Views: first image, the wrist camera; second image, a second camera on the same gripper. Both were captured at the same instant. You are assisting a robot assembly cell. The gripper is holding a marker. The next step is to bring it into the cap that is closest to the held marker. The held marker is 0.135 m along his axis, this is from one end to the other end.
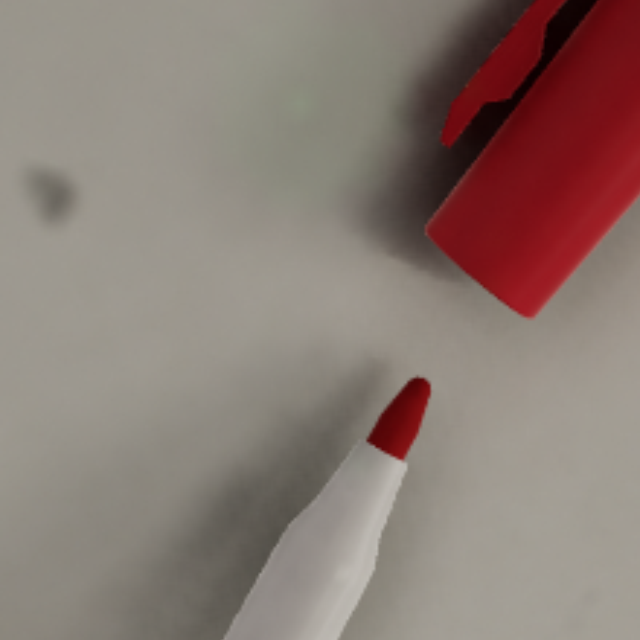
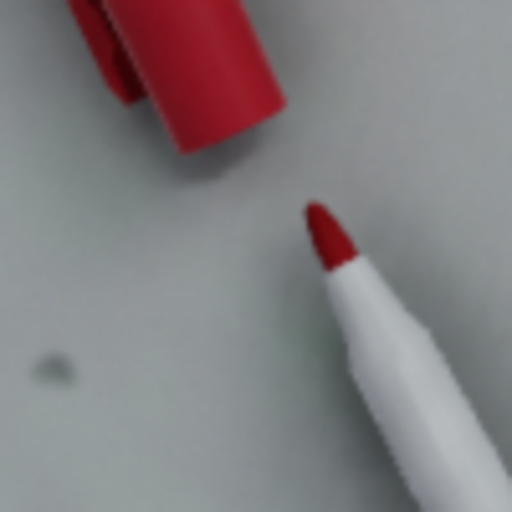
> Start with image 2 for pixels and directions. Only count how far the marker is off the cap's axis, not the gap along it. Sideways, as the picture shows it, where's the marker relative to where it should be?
Too far right

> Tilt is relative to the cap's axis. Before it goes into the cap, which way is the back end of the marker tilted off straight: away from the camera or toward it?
The back end is tilted 13° toward the camera.

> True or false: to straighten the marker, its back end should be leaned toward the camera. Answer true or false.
false

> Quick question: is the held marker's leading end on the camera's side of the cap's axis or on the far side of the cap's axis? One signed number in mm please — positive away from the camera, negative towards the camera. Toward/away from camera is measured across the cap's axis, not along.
+1.1

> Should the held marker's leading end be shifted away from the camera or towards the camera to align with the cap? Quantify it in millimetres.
1.1 mm towards
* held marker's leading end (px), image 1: (424, 377)
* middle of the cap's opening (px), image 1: (477, 275)
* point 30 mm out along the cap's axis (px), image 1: (241, 566)
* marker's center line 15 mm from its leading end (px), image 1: (334, 541)
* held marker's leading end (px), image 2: (310, 202)
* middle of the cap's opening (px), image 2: (234, 130)
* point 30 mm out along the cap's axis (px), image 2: (372, 420)
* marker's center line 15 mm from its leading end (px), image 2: (386, 346)
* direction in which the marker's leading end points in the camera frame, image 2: [-0.47, -0.88, 0.05]
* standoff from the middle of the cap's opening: 9.0 mm
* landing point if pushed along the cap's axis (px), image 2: (268, 113)
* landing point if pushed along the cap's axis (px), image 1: (497, 288)

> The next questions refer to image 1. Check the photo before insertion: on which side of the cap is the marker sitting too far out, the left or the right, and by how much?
The right, 1.9 mm

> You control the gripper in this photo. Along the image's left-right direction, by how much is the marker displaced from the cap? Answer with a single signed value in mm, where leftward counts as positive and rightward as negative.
-1.9 mm

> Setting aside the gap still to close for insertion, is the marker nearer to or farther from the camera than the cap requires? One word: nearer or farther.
farther

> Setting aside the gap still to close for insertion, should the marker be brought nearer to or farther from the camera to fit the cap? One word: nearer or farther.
nearer
